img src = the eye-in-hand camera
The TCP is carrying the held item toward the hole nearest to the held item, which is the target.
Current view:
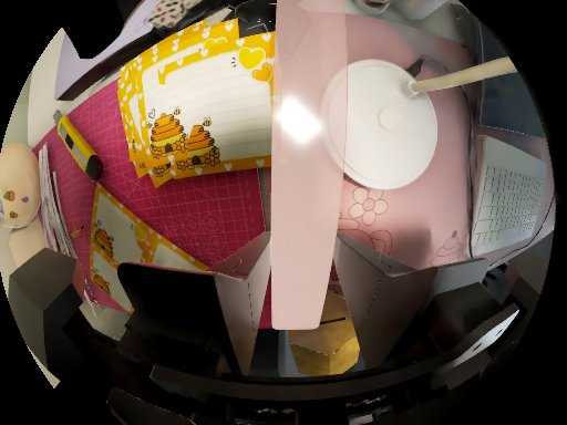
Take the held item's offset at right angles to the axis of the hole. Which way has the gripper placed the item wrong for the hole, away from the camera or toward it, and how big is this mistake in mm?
Toward the camera, 3.9 mm.

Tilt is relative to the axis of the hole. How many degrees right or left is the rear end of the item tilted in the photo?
11° right.

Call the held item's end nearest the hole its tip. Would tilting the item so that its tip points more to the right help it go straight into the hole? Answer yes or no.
yes

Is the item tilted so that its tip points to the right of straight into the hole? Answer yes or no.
no

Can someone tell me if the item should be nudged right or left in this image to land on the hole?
It should be nudged right.

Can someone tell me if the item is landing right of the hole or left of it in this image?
It's landing left of it.

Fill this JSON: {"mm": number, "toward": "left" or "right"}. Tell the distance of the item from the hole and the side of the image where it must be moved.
{"mm": 21.9, "toward": "right"}
